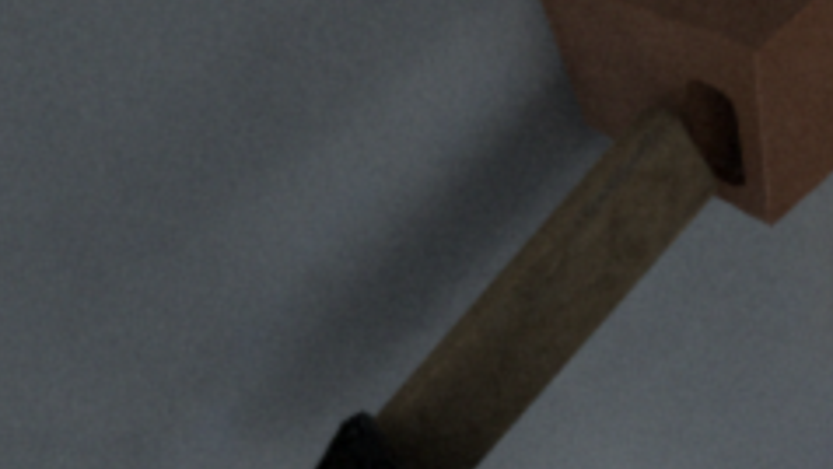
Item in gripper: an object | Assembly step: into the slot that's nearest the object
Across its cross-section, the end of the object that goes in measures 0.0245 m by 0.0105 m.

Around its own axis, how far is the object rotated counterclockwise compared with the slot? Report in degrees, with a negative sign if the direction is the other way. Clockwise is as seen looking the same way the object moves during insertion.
+20
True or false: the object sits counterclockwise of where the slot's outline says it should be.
True.
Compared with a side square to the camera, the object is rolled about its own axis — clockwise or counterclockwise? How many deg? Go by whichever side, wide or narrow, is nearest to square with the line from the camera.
Clockwise, 35 degrees
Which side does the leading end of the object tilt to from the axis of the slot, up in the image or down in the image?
Up
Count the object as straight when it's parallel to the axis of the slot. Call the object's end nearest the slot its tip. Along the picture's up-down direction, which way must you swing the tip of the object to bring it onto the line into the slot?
Downward
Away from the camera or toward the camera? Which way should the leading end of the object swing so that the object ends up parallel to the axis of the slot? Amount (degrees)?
Toward, 2 degrees
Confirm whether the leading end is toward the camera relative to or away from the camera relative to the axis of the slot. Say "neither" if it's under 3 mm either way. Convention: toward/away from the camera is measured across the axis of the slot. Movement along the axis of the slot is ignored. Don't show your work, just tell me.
Away
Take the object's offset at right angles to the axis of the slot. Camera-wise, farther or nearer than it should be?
Farther
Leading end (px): (682, 148)
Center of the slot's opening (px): (716, 136)
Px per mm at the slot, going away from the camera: 2.7
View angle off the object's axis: 64 degrees
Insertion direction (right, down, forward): [0.74, -0.67, -0.06]
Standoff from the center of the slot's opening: 1.2 mm
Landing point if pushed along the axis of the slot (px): (687, 144)
